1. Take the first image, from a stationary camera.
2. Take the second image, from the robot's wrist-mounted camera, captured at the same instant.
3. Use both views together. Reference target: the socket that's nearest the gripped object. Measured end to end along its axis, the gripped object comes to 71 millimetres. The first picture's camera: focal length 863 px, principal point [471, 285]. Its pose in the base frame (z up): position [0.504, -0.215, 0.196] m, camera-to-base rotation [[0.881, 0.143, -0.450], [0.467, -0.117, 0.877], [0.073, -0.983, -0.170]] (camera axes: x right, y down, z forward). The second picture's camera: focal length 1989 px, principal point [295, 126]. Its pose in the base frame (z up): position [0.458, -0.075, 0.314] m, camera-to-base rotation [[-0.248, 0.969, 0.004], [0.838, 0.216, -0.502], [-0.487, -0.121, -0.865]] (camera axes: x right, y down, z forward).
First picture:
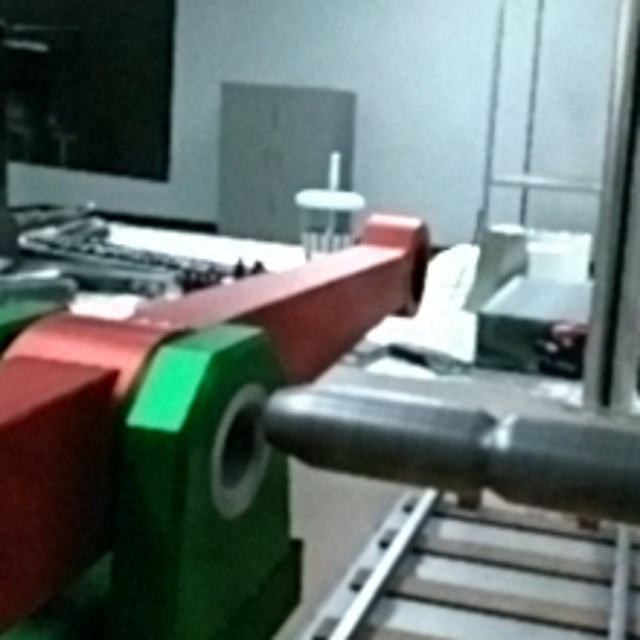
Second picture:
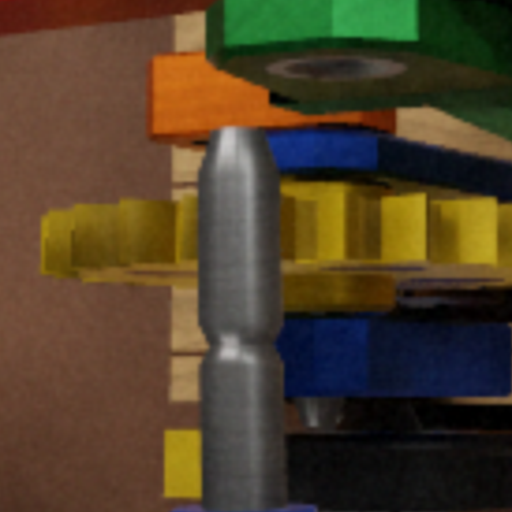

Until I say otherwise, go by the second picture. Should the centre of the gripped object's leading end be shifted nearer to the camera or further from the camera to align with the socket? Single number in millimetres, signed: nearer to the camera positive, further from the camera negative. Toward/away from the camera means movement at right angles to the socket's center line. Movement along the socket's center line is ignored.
-2.0

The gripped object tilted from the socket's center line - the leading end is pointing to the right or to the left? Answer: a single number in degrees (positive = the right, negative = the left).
-1

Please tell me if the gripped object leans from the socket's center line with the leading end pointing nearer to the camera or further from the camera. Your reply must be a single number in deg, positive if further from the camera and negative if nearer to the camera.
-1

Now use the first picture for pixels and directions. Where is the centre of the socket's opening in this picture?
[242, 449]

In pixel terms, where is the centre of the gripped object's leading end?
[275, 417]

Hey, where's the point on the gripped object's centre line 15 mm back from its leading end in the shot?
[455, 447]

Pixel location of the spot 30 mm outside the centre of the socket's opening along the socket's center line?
[574, 501]

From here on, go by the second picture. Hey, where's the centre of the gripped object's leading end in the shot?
[237, 130]

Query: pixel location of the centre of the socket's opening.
[336, 67]

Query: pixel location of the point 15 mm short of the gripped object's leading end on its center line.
[240, 308]

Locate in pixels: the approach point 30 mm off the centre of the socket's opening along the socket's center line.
[337, 420]

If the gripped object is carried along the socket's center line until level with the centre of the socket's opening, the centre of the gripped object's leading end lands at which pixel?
[237, 63]

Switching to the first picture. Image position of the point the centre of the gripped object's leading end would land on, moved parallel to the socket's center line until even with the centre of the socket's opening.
[210, 407]
